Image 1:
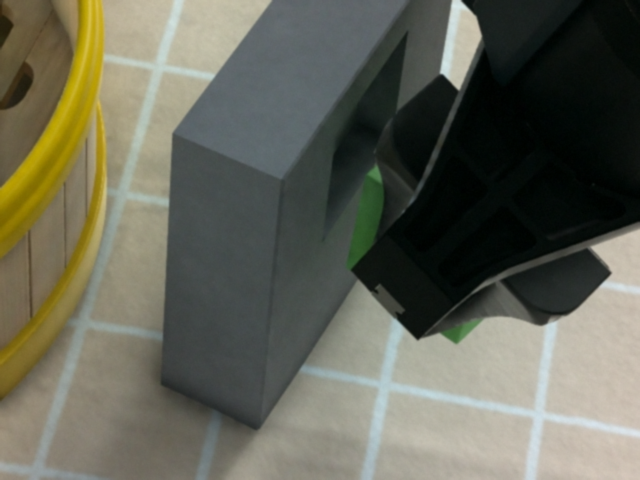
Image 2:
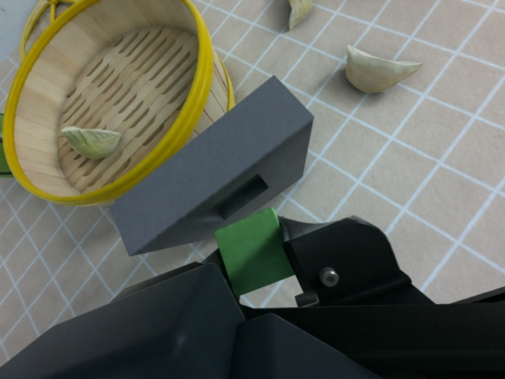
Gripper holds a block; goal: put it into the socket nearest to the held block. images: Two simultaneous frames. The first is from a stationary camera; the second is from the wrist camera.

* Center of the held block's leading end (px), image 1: (397, 183)
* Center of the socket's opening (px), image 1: (364, 136)
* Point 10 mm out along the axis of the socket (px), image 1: (402, 152)
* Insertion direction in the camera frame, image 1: [-0.89, -0.39, 0.23]
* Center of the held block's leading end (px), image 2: (248, 219)
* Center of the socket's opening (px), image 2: (237, 201)
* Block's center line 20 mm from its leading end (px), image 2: (260, 250)
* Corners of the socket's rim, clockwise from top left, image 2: (192, 221), (257, 172), (269, 187), (223, 220)
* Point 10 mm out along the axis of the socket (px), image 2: (246, 215)
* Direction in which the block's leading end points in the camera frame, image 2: [-0.37, -0.90, 0.22]
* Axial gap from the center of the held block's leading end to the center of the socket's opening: 11 mm
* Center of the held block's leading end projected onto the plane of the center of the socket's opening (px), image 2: (238, 205)
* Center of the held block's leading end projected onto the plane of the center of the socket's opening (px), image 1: (357, 166)
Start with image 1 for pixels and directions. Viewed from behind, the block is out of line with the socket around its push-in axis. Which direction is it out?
Clockwise
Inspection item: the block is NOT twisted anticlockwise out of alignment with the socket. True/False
True
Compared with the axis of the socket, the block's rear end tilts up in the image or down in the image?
Down
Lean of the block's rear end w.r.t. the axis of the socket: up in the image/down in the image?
Down
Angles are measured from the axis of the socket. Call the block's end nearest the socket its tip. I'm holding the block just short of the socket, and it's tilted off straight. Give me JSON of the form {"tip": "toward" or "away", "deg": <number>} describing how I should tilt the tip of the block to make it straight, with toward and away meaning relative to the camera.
{"tip": "toward", "deg": 7}
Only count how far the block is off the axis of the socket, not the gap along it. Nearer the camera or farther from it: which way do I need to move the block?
Nearer the camera.
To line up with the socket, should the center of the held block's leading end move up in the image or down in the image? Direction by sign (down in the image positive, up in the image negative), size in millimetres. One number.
-7
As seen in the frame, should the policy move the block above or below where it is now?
Above
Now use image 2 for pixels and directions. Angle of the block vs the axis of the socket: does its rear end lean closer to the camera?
No
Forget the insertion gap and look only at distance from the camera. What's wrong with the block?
Too far from the camera.
